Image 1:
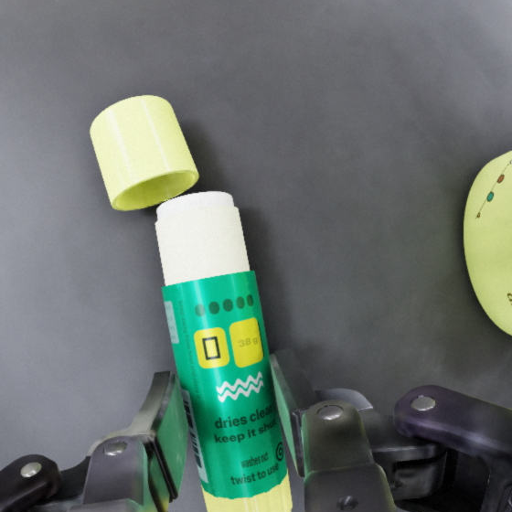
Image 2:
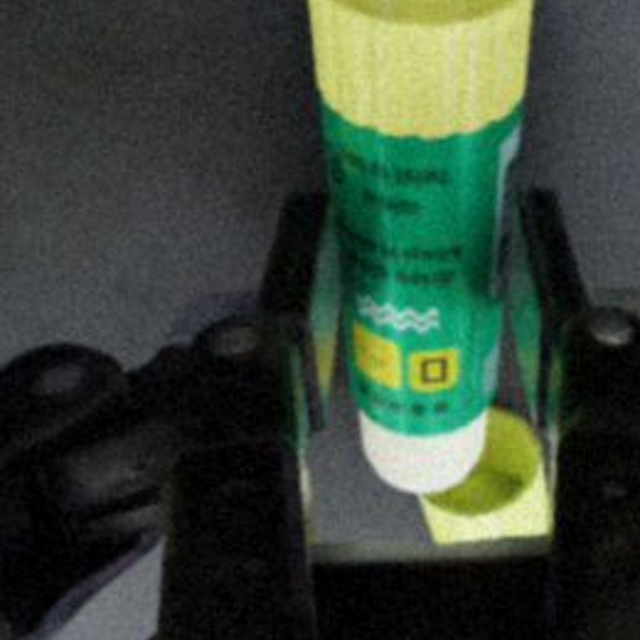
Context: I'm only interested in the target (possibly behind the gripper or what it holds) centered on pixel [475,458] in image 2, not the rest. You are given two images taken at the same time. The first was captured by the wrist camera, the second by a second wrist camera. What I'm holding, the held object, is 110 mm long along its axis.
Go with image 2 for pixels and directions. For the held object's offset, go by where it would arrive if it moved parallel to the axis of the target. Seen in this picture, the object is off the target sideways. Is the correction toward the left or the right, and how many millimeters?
Toward the right, 10.7 mm

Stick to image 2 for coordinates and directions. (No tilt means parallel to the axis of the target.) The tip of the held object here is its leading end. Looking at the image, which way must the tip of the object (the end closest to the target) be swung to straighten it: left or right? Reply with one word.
right
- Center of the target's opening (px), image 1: (155, 191)
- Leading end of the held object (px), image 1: (194, 202)
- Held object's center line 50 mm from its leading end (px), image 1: (222, 356)
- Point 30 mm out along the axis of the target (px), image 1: (186, 276)
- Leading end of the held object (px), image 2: (424, 447)
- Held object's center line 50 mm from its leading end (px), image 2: (423, 290)
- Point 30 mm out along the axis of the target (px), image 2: (456, 377)
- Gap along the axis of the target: 8.6 mm
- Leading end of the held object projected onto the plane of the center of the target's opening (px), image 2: (430, 468)
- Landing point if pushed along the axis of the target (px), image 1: (185, 179)

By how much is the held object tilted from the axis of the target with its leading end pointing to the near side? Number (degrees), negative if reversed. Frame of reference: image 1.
0.2

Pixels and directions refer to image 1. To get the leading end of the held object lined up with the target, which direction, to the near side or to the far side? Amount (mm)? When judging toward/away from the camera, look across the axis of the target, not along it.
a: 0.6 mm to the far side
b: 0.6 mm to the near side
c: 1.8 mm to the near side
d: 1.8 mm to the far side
d

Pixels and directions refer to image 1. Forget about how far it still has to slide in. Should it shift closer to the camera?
No
